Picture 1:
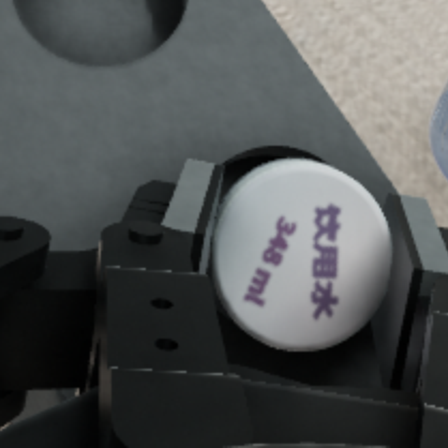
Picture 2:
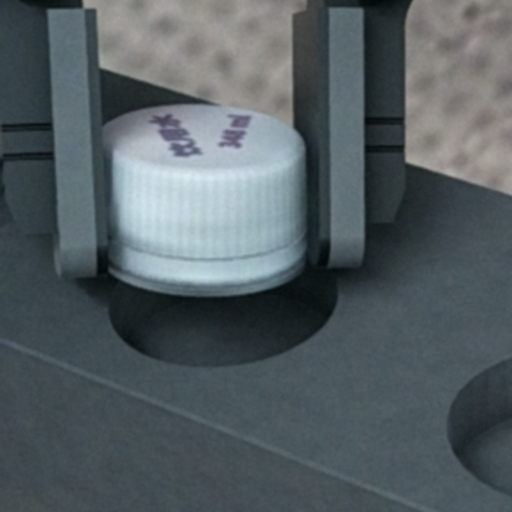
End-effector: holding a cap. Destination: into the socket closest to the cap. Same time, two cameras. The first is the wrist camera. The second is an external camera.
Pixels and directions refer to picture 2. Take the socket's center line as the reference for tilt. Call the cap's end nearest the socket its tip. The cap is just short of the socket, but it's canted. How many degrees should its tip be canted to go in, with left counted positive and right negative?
-7°

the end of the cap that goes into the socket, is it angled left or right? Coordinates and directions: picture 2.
left

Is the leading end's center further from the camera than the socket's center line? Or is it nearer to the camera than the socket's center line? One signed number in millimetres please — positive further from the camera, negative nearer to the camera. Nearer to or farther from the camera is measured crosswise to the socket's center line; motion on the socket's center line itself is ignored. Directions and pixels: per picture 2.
1.6

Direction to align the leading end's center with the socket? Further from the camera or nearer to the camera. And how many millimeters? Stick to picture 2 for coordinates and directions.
nearer, 1.6 mm

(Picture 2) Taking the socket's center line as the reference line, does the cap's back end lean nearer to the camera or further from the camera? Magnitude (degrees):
further, 11°
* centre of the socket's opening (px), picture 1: (277,237)
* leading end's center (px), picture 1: (294,245)
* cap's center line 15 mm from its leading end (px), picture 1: (299,251)
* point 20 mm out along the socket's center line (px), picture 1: (300,225)
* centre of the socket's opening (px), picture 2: (223,297)
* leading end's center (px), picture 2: (203,254)
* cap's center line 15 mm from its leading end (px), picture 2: (205,159)
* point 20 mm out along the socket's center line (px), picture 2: (210,184)
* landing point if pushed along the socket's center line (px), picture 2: (208,293)
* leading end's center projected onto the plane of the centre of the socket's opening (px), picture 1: (287,248)
